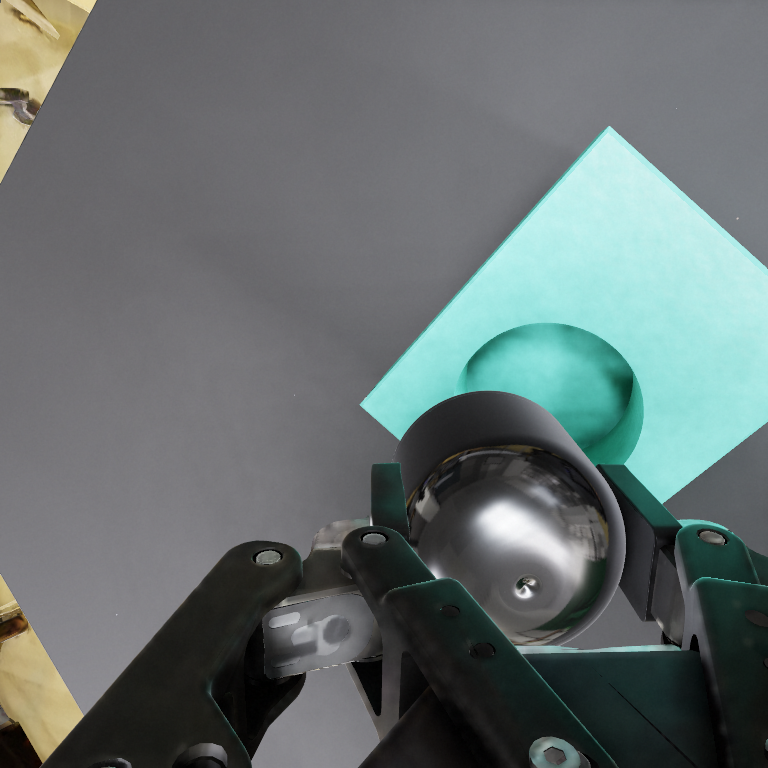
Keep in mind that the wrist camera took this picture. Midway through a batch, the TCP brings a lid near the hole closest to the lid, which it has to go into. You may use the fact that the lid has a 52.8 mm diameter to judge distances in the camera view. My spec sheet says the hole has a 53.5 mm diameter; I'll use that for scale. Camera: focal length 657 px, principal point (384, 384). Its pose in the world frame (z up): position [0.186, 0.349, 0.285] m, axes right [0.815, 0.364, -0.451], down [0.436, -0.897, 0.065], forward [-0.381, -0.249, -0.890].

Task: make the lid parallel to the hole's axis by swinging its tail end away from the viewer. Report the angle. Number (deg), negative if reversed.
5
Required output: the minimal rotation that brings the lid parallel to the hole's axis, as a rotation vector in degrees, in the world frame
[7, -14, -4]
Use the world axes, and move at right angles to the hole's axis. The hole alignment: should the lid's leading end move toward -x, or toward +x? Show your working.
Move to the right ≈ 13.8 mm, along [0.94, 0.26, -0.24]
Move away from the viewer ≈ -17.1 mm, along [0.21, -0.96, -0.21]
x: 13.8 × 0.94 + -17.1 × 0.21 = 9.4 mm
So: +x
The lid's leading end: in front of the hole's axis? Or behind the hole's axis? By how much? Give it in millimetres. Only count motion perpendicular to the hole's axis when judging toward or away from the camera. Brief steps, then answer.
Leading end at (483, 480), hole at (544, 413)
Gap along the axis ≈ 15.6 mm
Pushed straight in, it lands at (488, 457)
Its miss has a component of 53.2 px away from the viewer
Scale that way ≈ 3.12 px/mm
Offset = 53.2 / 3.12 = 17.1 mm
So: behind, 17.1 mm
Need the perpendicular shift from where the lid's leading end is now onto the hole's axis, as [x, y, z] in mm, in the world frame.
[9.3, 19.9, 0.2]
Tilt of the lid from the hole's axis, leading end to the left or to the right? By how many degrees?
left, 15°
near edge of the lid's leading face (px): (495, 390)
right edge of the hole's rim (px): (641, 429)
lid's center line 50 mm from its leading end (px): (523, 580)
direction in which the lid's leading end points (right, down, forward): [-0.02, -0.27, 0.96]
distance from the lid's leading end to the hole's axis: 21.9 mm
